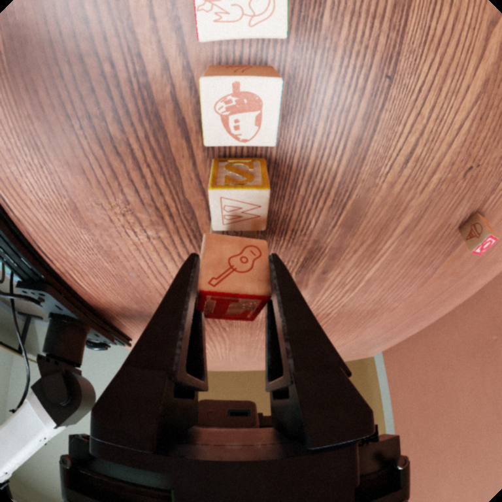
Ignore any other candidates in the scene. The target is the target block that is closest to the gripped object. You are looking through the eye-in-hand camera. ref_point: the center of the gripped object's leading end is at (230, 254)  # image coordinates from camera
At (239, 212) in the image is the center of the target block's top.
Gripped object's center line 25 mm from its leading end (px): (230, 299)
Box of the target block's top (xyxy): [207, 189, 271, 232]
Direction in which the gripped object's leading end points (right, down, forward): [-0.04, -0.80, 0.60]
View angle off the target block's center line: 44°
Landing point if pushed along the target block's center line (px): (230, 229)
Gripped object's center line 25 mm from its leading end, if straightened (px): (230, 299)

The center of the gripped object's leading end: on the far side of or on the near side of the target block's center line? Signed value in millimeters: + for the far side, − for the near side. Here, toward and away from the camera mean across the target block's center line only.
12.8

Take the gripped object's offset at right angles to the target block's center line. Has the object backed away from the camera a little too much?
Yes

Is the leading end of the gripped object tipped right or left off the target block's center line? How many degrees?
0°

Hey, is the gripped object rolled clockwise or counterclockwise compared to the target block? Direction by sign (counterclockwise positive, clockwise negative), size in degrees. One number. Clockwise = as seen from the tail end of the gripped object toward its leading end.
-12

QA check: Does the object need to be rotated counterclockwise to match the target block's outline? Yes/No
Yes

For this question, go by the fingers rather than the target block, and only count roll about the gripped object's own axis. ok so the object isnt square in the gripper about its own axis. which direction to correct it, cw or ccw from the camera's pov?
ccw

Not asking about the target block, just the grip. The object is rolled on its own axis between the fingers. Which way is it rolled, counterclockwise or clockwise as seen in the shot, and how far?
Clockwise, 12°
